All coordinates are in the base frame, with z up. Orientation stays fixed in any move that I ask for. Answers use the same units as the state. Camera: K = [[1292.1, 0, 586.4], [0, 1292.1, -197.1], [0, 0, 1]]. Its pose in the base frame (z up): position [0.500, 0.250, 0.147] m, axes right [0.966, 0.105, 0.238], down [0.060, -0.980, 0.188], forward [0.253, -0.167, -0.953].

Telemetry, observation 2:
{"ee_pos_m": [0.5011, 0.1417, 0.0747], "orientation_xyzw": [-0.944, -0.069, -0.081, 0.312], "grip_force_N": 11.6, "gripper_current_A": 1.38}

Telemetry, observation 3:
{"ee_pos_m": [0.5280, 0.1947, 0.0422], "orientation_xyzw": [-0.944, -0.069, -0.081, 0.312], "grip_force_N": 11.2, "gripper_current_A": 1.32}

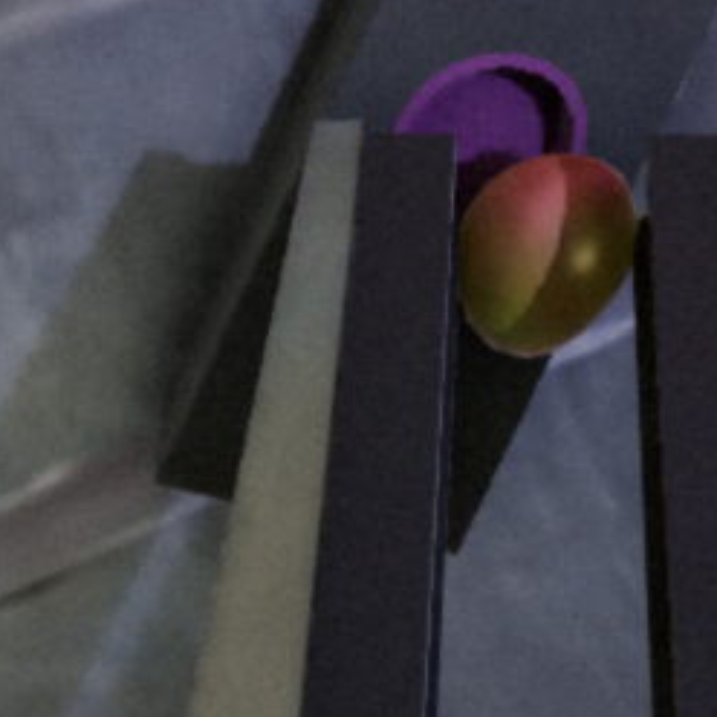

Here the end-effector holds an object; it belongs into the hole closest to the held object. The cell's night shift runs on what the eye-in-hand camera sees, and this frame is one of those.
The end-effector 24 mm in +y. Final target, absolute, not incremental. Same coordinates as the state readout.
[0.5280, 0.2187, 0.0422]

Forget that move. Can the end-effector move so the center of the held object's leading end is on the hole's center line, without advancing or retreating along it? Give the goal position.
[0.5258, 0.1942, 0.0422]

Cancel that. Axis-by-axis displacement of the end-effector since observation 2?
[0.0269, 0.0530, -0.0325]
